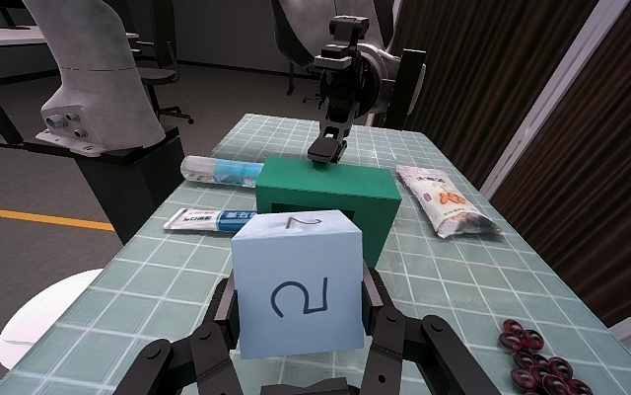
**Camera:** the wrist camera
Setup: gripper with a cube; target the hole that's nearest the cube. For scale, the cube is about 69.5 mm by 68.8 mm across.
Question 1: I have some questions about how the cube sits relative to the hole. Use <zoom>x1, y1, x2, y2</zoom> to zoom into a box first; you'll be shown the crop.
<zoom>170, 155, 410, 395</zoom>
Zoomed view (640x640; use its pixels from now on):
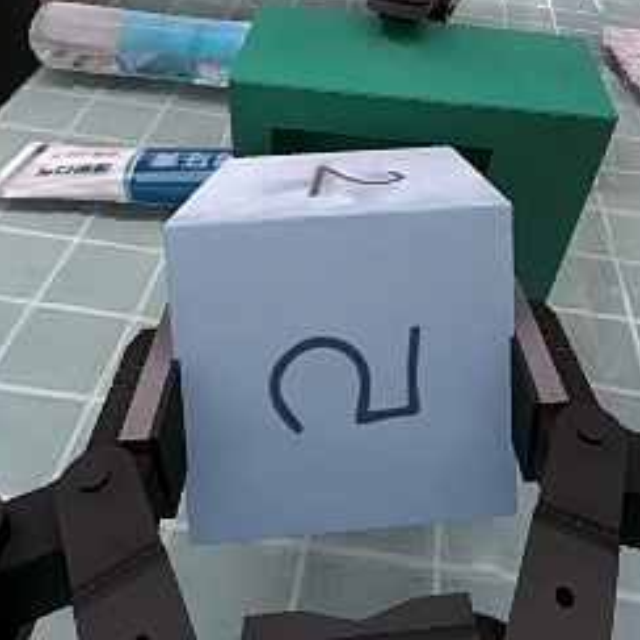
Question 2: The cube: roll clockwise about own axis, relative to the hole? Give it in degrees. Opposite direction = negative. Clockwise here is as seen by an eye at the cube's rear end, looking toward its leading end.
-7.3
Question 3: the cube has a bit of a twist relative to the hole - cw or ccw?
ccw
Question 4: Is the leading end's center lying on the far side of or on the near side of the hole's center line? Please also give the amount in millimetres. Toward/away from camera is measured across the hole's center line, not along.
near side, 3.3 mm
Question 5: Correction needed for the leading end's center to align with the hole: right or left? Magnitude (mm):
right, 7.6 mm
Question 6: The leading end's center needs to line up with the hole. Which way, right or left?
right
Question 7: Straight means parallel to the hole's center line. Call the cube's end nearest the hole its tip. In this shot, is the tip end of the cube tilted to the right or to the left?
It's tilted to the left.
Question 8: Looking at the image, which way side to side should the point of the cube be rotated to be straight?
Right
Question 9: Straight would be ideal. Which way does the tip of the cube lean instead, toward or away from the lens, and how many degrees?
Away from the lens, 30.4°
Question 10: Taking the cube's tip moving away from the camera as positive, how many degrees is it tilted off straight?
30.4°
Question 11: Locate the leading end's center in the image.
(346, 259)
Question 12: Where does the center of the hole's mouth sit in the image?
(373, 215)
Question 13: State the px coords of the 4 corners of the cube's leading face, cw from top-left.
(227, 158), (451, 145), (458, 354), (242, 371)
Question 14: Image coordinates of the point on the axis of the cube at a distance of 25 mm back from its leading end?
(347, 290)
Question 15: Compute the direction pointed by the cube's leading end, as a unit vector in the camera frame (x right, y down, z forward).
[-0.07, -0.11, 0.99]
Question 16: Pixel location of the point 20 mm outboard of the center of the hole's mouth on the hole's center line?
(370, 260)
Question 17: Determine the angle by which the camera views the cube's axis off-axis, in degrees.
19.6 degrees
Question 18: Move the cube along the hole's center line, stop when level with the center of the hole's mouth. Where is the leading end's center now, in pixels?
(352, 207)
